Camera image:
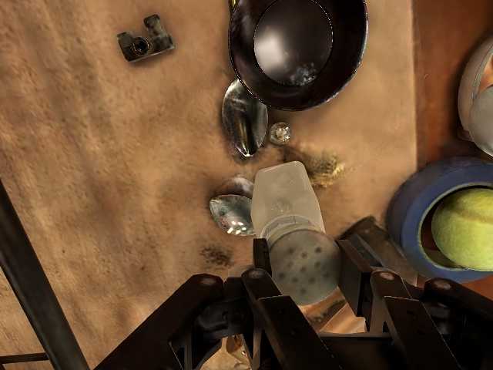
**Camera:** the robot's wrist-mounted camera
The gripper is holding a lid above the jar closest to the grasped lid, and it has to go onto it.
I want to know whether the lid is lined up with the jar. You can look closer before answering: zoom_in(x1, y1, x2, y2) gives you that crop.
zoom_in(240, 200, 350, 310)
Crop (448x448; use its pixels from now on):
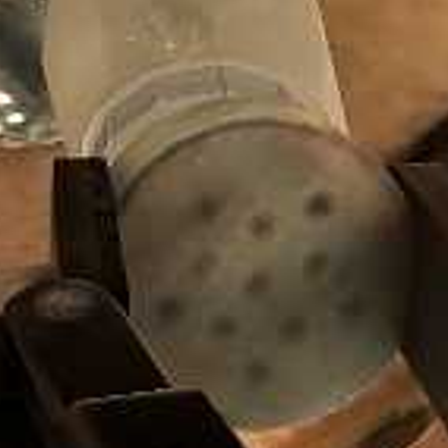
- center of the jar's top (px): [213, 203]
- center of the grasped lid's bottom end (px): [235, 239]
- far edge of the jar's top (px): [231, 306]
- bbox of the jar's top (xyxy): [88, 91, 340, 306]
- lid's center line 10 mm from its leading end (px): [250, 263]
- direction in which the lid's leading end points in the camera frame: [-0.02, -0.08, 1.00]
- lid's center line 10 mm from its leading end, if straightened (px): [243, 283]
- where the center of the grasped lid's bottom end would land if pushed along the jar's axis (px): [230, 210]
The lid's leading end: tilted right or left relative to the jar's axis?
left
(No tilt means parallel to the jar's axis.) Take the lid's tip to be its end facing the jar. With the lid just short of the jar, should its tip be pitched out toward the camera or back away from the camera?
Out toward the camera
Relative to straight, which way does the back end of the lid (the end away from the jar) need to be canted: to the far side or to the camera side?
Far side
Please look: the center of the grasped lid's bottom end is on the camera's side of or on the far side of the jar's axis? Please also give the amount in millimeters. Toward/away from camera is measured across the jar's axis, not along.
far side, 1.6 mm
